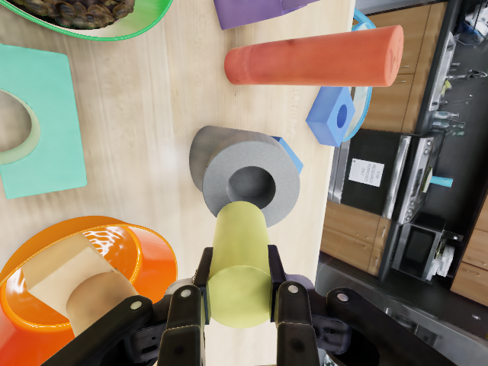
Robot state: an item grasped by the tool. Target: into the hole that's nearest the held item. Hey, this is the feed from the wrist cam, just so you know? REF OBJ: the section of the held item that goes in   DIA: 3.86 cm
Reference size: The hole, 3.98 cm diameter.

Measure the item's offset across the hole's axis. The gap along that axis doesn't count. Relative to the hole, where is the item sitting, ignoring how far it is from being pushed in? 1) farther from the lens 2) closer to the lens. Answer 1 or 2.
1

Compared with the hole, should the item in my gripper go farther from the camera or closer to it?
It should go closer to the camera.

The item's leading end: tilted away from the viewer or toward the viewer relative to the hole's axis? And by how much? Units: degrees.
3° away

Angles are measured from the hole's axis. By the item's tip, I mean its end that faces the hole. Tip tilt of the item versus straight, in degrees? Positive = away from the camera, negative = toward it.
+3°

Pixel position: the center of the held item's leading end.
[240, 223]

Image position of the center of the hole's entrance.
[251, 189]

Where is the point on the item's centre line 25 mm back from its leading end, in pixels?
[240, 241]

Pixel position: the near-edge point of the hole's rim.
[250, 166]

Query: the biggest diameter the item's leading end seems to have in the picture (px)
49

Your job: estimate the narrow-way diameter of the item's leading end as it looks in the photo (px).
43

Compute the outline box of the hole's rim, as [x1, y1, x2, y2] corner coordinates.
[226, 166, 275, 211]

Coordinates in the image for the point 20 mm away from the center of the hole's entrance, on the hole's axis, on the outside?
[252, 200]

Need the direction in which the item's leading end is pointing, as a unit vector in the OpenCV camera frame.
[-0.01, -0.34, 0.94]

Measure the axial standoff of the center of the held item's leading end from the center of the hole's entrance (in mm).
16

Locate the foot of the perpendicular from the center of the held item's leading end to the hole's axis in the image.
[252, 198]

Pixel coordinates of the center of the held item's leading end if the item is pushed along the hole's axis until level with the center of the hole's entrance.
[240, 213]
